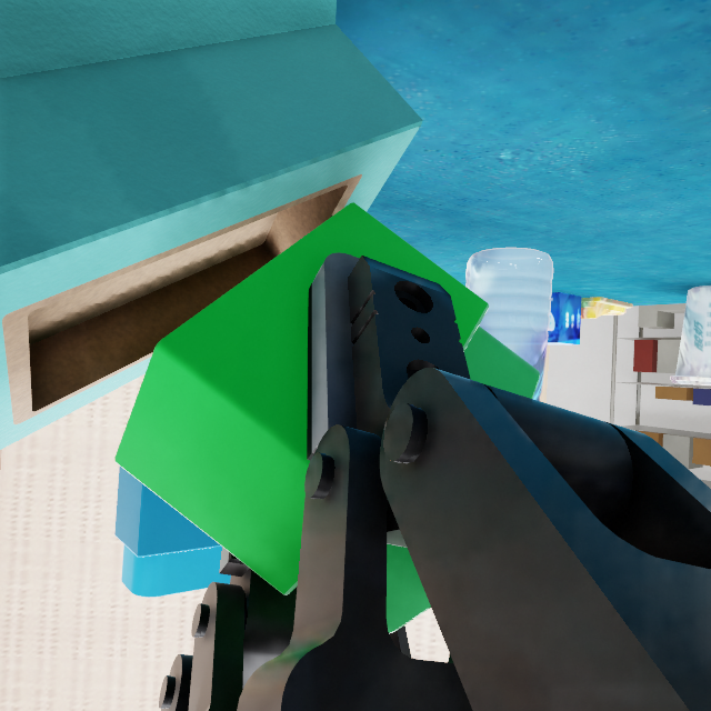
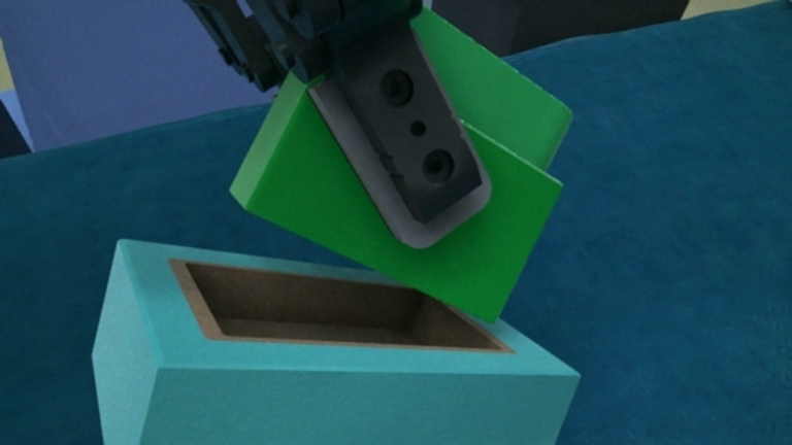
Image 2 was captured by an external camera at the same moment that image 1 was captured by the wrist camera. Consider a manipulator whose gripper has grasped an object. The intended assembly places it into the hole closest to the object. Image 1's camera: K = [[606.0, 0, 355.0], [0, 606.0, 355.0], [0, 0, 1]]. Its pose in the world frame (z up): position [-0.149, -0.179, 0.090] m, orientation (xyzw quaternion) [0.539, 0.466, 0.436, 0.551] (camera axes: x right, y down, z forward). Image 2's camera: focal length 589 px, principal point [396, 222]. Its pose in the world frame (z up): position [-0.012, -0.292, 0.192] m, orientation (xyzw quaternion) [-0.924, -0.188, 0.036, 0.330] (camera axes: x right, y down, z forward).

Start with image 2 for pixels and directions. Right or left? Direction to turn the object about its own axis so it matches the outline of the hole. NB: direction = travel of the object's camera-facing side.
Right
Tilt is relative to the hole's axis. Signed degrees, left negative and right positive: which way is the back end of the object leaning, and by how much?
+9.8°
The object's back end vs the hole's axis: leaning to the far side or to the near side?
Far side
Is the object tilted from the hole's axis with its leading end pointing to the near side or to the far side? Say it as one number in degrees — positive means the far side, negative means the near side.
-10.4
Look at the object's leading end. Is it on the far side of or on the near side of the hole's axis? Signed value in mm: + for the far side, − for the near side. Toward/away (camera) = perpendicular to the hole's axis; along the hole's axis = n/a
5.3
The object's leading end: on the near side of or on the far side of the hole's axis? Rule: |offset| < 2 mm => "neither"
Far side
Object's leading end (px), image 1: [247, 315]
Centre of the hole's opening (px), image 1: [199, 292]
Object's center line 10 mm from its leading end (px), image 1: [290, 348]
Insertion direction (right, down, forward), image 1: [-0.63, -0.76, 0.14]
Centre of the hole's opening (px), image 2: [348, 307]
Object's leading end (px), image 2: [360, 257]
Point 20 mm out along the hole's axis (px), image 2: [374, 223]
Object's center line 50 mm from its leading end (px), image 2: [457, 63]
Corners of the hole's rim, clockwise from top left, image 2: [183, 262], [424, 290], [503, 349], [223, 335]
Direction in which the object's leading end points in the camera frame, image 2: [-0.45, 0.89, -0.01]
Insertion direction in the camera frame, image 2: [-0.29, 0.94, 0.17]
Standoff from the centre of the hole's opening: 10.4 mm
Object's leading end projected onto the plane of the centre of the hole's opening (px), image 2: [347, 299]
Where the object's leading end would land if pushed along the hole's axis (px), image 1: [213, 273]
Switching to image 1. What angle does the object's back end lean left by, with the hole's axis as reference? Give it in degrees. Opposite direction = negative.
-13.7
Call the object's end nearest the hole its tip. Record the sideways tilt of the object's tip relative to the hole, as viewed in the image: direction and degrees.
Left, 13.7°
